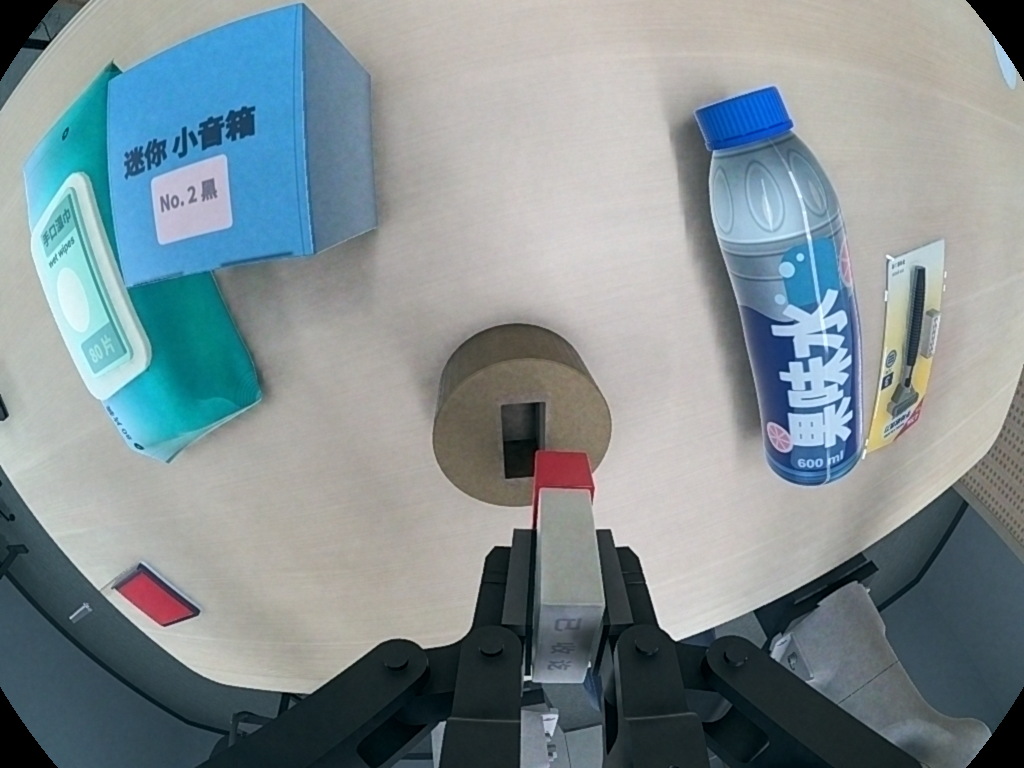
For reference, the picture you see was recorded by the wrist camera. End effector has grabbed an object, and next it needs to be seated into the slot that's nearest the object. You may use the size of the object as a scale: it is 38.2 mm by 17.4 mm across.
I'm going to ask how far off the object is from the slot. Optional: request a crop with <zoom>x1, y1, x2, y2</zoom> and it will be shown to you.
<zoom>390, 370, 770, 750</zoom>
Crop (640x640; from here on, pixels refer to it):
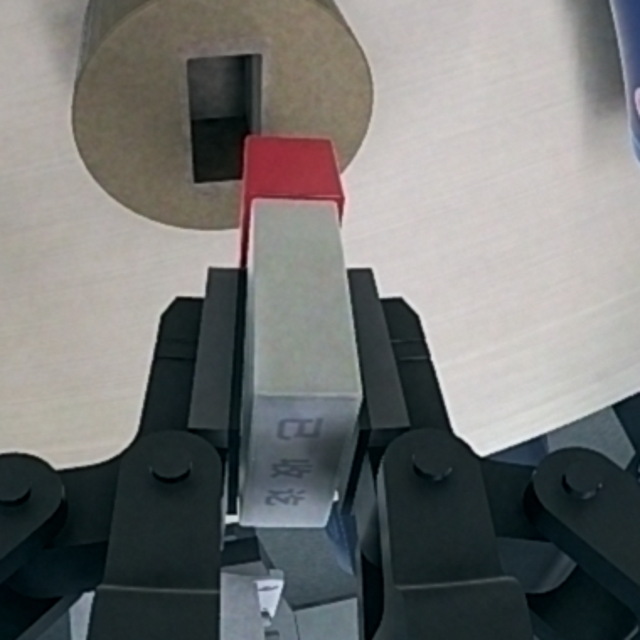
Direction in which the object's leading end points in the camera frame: [0.06, -0.30, 0.95]
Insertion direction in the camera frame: [-0.09, -0.46, 0.88]
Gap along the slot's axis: 35 mm
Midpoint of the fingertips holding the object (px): [287, 334]

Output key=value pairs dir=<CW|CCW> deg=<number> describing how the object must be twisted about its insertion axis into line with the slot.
dir=CCW deg=4

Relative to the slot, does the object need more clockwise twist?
No.
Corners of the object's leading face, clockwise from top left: [245, 134], [333, 138], [313, 287], [235, 284]

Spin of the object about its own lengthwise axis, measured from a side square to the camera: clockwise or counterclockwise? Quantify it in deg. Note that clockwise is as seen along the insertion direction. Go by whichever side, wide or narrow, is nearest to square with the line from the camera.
Clockwise, 8°
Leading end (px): [282, 216]

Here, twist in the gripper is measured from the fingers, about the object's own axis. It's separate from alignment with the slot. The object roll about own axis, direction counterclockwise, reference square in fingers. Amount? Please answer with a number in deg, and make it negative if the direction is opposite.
-2
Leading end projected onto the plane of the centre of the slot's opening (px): [256, 120]

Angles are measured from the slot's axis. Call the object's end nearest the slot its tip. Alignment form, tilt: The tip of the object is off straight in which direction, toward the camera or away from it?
The tip is off straight by 12° away from the camera.

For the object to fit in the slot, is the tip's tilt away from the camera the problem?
Yes
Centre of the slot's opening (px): [225, 122]
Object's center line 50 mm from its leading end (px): [291, 393]
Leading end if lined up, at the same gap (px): [245, 220]

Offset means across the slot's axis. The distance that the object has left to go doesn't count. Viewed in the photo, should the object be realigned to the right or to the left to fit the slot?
Left

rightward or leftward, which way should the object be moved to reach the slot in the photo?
leftward

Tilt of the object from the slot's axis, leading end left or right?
Right

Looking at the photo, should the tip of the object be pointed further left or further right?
It should be pointed further left.
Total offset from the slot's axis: 8 mm
